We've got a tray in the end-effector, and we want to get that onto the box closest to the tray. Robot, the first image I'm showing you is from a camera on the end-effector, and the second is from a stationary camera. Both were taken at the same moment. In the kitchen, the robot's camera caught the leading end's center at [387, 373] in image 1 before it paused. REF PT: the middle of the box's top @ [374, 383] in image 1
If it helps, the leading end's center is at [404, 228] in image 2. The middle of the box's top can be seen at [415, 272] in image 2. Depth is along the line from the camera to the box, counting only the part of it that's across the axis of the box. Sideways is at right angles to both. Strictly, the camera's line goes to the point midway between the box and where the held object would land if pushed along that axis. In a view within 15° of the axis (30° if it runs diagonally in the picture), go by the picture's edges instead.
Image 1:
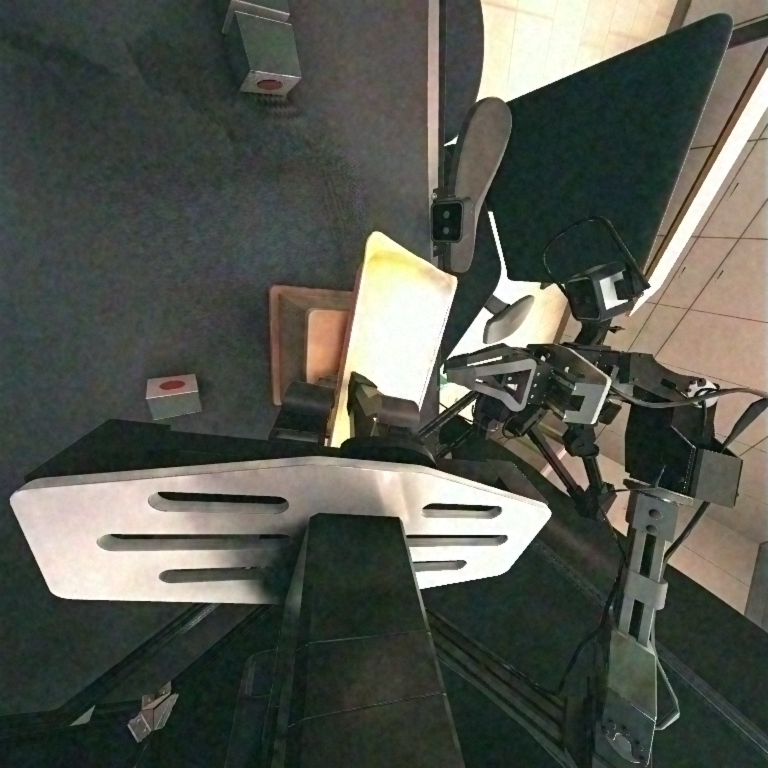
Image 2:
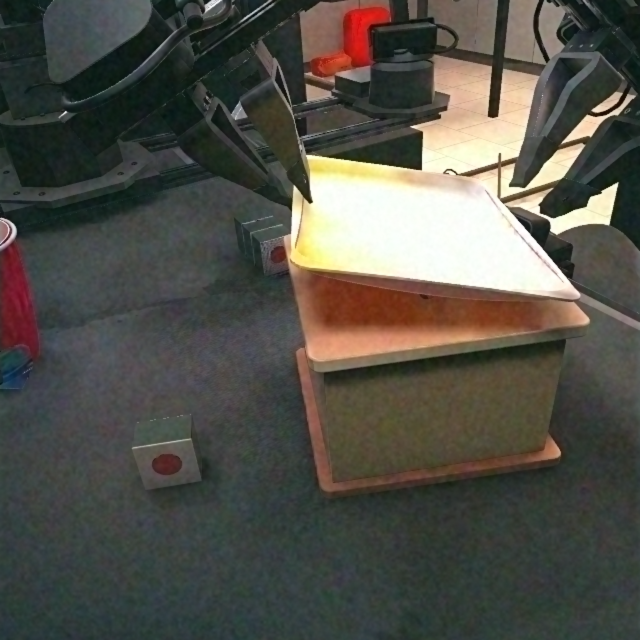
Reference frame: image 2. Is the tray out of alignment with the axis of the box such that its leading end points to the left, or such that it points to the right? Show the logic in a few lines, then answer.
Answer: Leading end at [404, 228]
10 mm back along its center line: [408, 212]
If it were straight, that would be at [404, 213]
The difference has a component of 3.1 px to the right
At about 1.66 px/mm, that's 3.1 / 1.66 = 1.9 mm
Its tail end leans asin(1.9 / 10) = 11° that way, so its leading end points to the left
=> Left
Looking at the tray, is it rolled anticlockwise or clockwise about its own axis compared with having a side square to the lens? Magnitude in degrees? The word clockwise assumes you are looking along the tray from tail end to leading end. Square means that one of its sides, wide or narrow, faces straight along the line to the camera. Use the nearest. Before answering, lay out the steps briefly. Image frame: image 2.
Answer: Across its leading end, its midline runs from [298, 214] to [507, 241]
Square to the camera, that would run from [301, 207] to [512, 250]
So it's rolled about 12° anticlockwise
=> Anticlockwise, 12°
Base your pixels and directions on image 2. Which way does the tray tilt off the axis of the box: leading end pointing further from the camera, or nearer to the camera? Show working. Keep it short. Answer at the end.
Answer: If it were straight, the tray would be seen about 65° from end-on
It's seen about 71° from end-on
Its tail end leans 71 - 65 = 6° further from the camera, so its leading end points nearer to the camera
=> Nearer
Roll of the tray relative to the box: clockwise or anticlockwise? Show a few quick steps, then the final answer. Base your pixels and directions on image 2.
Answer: Across its leading end, its midline runs from [298, 214] to [507, 241]
Matched to the box, that would run from [299, 219] to [503, 236]
So it's rolled about 7° clockwise
=> Clockwise
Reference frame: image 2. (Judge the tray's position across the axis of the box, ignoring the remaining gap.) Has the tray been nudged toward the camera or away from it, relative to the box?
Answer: Away from it
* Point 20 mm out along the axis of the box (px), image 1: [385, 392]
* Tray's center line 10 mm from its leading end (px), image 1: [396, 377]
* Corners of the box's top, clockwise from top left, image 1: [308, 309], [438, 314], [408, 422], [302, 458]
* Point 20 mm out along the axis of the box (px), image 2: [416, 242]
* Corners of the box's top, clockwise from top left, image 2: [281, 234], [488, 209], [595, 323], [309, 362]
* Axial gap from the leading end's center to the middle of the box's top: 19.8 mm
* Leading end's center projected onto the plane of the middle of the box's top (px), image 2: [404, 256]
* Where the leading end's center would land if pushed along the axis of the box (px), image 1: [375, 365]
